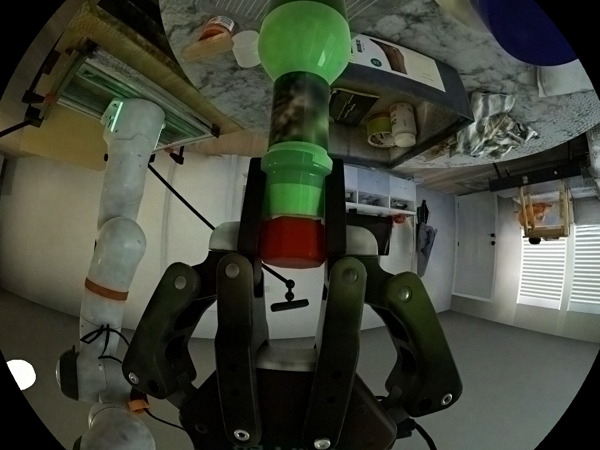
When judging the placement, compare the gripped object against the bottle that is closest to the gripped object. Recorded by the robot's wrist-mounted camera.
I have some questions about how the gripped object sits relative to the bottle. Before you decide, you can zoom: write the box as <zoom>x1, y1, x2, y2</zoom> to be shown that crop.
<zoom>240, 190, 340, 290</zoom>
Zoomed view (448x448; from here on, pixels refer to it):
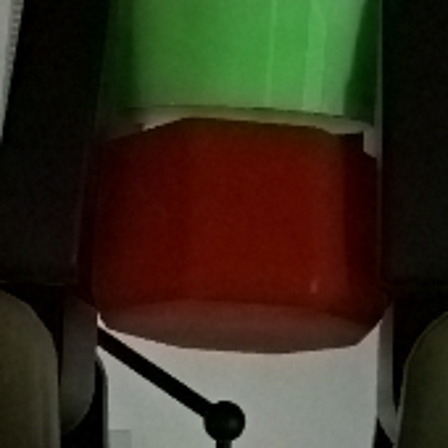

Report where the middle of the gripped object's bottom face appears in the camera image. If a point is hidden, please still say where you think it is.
(243, 173)

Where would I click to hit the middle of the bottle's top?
(244, 122)

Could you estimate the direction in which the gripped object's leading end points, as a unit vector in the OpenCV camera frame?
[0.04, -0.93, 0.37]

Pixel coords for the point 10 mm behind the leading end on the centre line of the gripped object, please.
(237, 288)

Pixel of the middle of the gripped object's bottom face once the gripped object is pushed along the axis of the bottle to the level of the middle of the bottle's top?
(246, 123)

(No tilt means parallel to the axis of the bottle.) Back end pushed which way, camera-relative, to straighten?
Away from the camera.

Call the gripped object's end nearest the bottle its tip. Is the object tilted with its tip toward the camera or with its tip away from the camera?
It's tilted 18° with its tip away from the camera.

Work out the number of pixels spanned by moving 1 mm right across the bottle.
11.9
